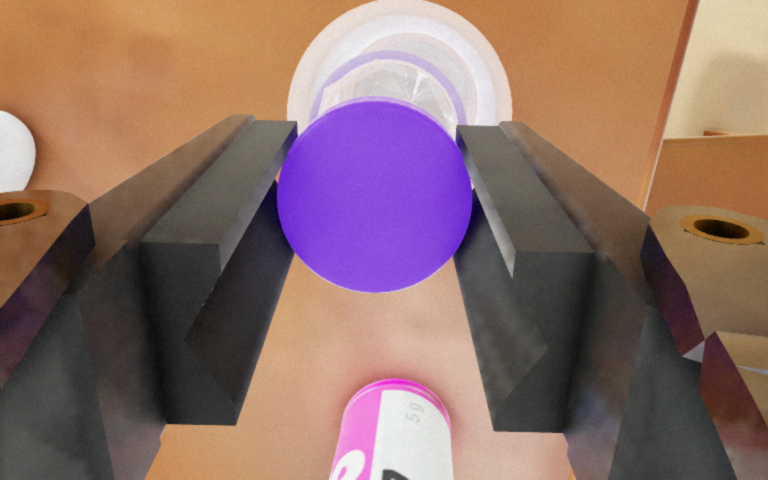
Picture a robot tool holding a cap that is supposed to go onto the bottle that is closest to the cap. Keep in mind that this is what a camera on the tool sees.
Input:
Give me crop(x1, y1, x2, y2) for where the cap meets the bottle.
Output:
crop(210, 50, 570, 410)
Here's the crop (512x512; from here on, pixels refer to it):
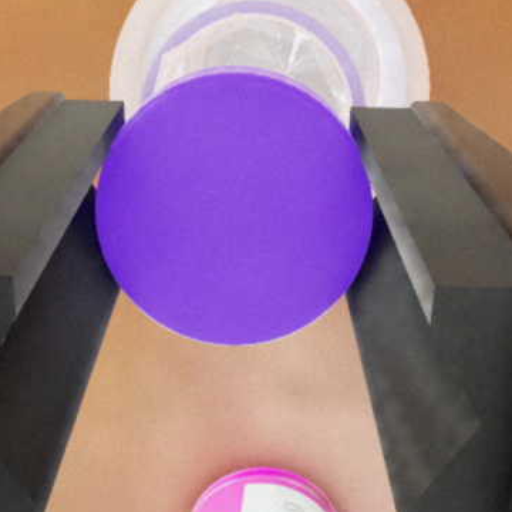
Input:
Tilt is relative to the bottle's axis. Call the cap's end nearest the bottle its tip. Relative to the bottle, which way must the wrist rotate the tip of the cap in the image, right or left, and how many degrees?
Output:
Right, 4 degrees
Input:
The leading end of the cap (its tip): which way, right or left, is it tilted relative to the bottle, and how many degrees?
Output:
Left, 4°
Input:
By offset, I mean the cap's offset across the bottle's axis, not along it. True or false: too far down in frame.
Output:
True
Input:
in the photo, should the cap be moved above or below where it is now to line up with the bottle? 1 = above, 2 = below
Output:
1
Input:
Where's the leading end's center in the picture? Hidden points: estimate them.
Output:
(235, 198)
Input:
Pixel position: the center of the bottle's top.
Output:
(247, 124)
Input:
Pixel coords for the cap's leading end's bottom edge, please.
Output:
(236, 322)
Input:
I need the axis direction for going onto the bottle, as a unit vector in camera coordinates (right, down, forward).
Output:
[0.06, -0.25, 0.97]
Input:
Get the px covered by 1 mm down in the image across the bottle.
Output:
7.9
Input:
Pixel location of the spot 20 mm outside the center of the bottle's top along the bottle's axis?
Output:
(235, 140)
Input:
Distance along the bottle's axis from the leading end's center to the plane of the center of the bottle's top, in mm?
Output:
Hard to tell from nearly end-on: probably 0 to 7 mm. A look from the side would help.
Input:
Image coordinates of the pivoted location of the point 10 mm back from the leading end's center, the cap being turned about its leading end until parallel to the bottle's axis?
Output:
(228, 213)
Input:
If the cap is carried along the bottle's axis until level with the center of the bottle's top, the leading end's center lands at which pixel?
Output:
(238, 193)
